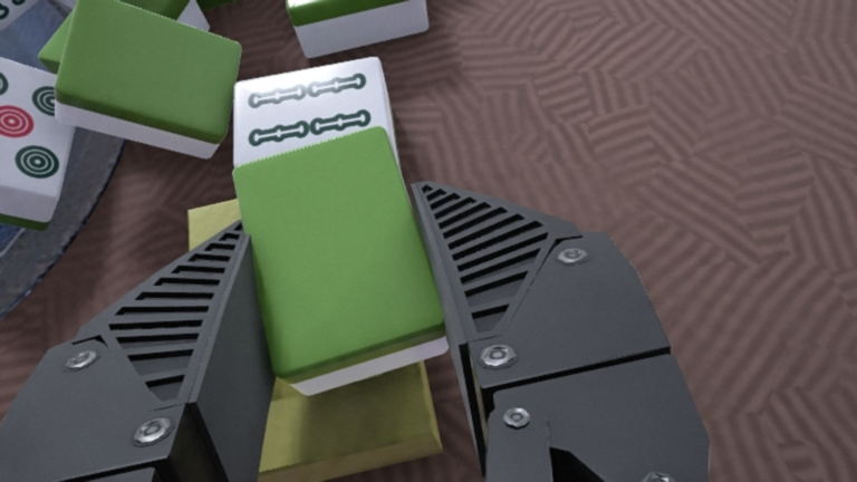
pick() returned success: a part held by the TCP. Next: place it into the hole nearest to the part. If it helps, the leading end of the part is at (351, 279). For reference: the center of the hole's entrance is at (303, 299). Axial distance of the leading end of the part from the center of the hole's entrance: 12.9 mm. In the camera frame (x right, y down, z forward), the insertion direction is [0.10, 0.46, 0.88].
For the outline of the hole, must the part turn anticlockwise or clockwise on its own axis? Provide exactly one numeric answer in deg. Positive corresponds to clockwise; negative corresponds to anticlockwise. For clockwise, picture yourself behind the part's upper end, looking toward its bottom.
5
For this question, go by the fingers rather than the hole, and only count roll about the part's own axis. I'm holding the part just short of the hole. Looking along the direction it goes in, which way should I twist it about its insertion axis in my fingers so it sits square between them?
Clockwise
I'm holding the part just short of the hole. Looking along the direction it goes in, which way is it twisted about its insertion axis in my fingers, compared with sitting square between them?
Counterclockwise
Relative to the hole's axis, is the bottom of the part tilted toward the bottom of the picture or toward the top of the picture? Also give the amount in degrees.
5° up
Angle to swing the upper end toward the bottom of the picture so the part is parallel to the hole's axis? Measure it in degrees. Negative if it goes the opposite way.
-5
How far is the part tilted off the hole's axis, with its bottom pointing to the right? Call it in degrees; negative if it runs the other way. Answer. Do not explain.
-3
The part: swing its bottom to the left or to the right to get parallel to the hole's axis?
right
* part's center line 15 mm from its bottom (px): (341, 256)
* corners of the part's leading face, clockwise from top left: (262, 213), (394, 174), (451, 352), (303, 399)
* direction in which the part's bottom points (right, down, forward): [0.04, 0.39, 0.92]
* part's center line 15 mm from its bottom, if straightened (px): (337, 252)
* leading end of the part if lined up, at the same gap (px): (289, 279)
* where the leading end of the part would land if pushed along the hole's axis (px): (362, 298)
